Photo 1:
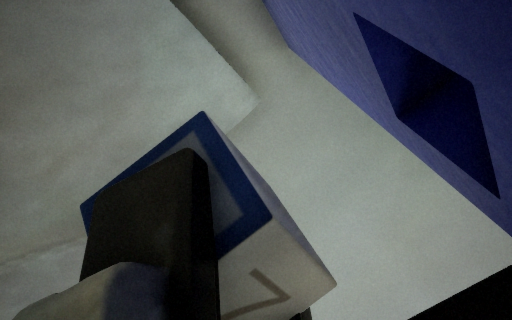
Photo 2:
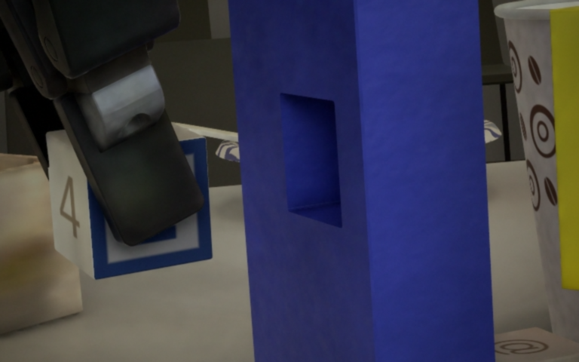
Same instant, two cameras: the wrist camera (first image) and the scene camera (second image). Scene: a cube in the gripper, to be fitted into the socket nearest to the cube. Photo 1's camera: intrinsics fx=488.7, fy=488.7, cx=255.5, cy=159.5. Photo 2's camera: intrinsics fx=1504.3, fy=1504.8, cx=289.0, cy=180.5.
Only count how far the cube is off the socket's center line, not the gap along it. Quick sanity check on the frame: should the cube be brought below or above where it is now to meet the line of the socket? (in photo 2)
Above
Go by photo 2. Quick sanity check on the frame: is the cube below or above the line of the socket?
Below
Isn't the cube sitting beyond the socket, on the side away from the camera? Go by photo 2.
Yes
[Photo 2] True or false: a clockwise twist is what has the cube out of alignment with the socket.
True
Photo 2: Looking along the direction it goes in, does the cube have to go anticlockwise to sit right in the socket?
Yes
